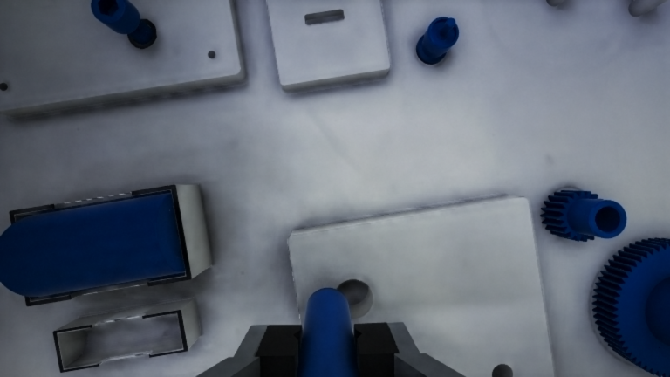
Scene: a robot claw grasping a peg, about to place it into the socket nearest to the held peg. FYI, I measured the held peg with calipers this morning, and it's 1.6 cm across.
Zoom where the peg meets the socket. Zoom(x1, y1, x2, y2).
zoom(260, 227, 410, 377)
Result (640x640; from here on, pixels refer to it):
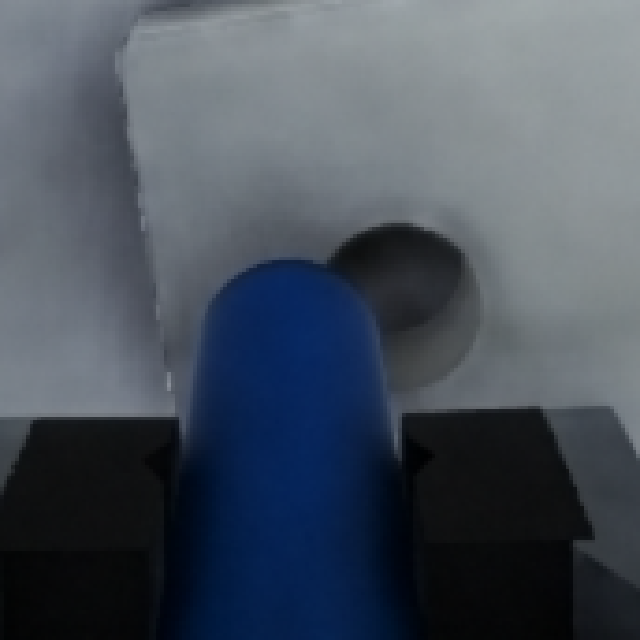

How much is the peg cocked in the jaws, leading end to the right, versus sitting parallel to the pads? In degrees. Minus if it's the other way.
-1
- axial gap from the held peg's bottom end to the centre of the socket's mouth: 13 mm
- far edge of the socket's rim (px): x=405, y=391
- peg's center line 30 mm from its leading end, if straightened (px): x=284, y=560
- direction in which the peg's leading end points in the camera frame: [-0.03, -0.08, 1.00]

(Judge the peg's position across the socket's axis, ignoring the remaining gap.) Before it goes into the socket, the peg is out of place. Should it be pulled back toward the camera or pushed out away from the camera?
Pushed out

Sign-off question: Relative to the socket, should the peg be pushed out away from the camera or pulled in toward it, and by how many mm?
Out away from the camera, 3 mm
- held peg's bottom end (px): x=288, y=344
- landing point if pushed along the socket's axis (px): x=289, y=284
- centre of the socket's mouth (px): x=397, y=308

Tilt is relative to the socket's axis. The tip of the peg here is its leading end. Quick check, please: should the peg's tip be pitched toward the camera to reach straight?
No
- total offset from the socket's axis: 11 mm
